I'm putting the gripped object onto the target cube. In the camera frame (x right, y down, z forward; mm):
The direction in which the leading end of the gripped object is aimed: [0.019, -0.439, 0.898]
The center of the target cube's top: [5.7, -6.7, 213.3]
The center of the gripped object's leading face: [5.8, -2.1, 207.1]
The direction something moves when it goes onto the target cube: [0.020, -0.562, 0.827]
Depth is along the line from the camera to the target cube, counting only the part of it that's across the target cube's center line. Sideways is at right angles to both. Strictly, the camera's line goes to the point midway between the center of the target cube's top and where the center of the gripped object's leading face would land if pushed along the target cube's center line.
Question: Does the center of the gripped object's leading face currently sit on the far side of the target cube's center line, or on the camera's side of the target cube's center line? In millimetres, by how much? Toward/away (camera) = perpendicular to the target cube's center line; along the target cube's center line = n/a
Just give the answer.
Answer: 0 mm
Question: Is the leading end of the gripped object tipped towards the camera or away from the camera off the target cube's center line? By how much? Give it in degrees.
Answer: Away, 8°
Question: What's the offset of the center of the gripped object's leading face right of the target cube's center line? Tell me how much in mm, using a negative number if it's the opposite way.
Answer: 0
